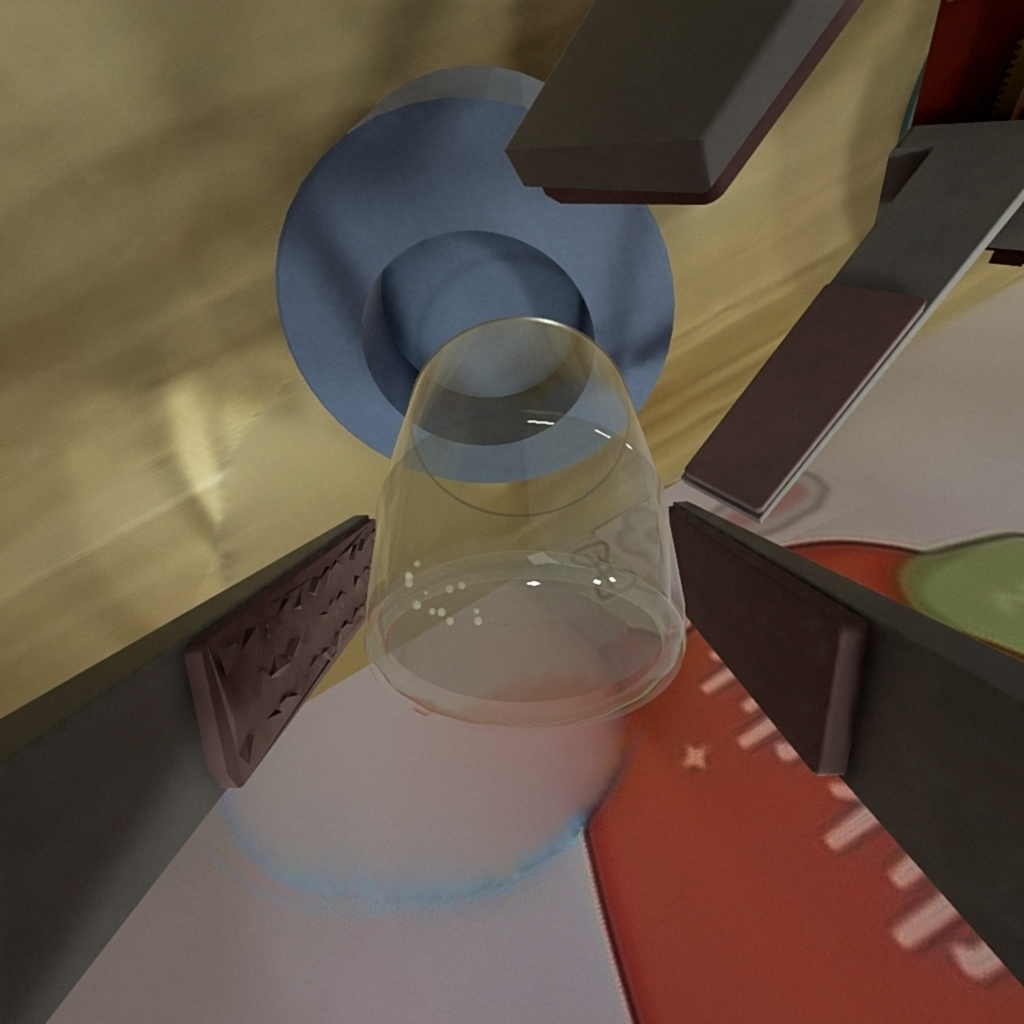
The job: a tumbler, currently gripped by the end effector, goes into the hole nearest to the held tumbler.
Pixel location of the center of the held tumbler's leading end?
[519, 433]
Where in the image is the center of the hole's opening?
[479, 362]
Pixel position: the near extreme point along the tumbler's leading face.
[527, 315]
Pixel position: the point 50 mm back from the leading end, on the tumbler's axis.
[521, 536]
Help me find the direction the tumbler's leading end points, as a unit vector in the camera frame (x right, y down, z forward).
[0.00, -0.65, 0.76]
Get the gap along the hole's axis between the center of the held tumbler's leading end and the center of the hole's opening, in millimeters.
18.6 mm
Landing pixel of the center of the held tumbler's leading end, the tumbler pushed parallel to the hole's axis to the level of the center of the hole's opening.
[518, 399]
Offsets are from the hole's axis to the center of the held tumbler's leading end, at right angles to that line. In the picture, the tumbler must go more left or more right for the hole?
More left
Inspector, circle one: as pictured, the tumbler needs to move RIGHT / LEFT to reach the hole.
Left
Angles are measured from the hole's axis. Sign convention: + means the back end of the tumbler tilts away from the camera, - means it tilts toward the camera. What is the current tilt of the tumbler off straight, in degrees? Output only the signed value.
-12
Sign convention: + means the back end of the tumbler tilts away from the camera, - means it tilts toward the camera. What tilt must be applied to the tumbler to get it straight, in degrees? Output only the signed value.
+12
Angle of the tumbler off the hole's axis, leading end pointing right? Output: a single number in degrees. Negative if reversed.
1
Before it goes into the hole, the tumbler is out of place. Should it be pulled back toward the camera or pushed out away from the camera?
Pulled back
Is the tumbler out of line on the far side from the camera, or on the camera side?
On the far side from the camera, 14.4 mm.
